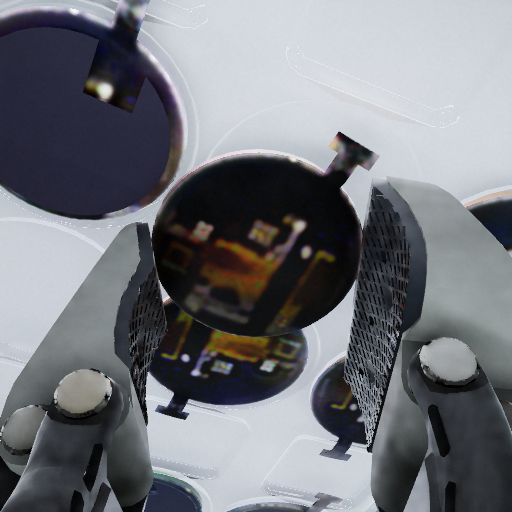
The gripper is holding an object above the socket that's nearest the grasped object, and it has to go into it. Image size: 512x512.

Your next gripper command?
Swing the object's back end 8 degrees further from the camera, pivoting on its leading end. Shift the object 11.8 mm to the right and 7.9 mm nearer to the camera. Then slide it straight in.

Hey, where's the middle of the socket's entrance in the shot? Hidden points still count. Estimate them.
(310, 204)

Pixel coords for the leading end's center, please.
(257, 247)

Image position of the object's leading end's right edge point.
(361, 243)

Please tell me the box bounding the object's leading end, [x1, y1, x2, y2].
[153, 148, 361, 330]

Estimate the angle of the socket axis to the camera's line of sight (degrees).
35

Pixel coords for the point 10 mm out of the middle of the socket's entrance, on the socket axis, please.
(313, 232)

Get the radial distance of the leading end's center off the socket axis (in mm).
14.2
